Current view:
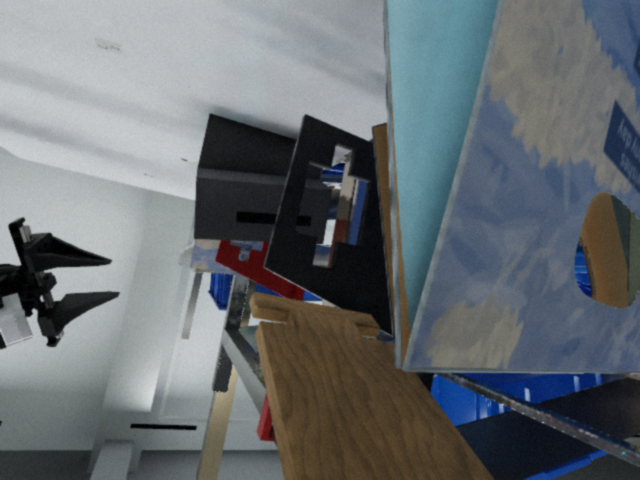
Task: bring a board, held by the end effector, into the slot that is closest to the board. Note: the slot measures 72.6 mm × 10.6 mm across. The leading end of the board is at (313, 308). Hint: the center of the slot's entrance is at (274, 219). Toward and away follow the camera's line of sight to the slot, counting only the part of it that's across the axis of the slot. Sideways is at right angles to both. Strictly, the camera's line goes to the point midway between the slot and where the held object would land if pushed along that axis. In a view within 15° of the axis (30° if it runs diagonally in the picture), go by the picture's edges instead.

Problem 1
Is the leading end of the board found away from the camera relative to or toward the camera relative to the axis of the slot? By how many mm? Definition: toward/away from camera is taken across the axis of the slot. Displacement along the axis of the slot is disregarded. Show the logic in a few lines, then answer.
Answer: Leading end at (313, 308), slot at (274, 219)
Gap along the axis ≈ 170.7 mm
Pushed straight in, it lands at (267, 212)
Its miss has a component of 9.1 px toward the camera
Scale that way ≈ 0.99 px/mm
Offset = 9.1 / 0.99 = 9.2 mm
Answer: 9.2 mm toward
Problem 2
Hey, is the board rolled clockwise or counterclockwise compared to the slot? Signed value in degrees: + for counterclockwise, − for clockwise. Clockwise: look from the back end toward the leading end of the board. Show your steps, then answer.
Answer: Across its leading end, its midline runs from (250, 296) to (369, 319)
Matched to the slot, that would run from (247, 310) to (373, 307)
So it's rolled about 12° clockwise
Answer: -12
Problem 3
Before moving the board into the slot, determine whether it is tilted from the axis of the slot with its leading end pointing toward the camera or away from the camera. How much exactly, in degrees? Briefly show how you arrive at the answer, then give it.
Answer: If it were straight, the board would be seen about 36° from end-on
It's seen about 36° from end-on
Its back end leans 36 - 36 = 0°
Answer: 0°
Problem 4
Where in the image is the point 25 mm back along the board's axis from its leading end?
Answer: (328, 337)
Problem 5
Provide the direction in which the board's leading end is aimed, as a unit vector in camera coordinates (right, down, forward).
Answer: [-0.28, -0.36, 0.89]
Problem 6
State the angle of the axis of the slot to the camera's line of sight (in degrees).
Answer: 21
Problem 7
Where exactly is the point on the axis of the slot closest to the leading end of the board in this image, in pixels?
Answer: (326, 317)
